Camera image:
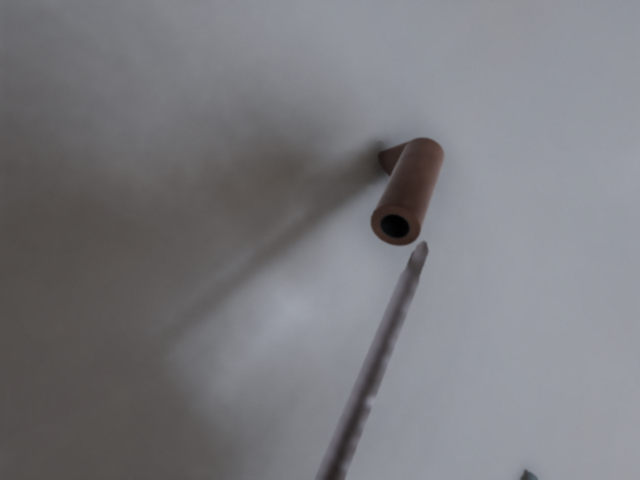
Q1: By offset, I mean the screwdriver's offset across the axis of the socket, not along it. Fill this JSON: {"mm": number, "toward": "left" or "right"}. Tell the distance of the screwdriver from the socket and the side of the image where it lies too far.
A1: {"mm": 8.9, "toward": "right"}

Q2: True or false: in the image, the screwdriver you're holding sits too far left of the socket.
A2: False

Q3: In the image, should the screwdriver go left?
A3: Yes

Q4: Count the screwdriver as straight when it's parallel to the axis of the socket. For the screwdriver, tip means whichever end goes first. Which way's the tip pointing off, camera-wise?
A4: Toward the camera.

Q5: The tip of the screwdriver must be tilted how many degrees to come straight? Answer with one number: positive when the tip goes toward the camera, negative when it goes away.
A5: -5°

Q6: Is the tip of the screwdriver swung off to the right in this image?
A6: Yes.

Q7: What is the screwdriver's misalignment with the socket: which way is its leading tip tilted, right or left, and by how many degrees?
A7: Right, 3 degrees
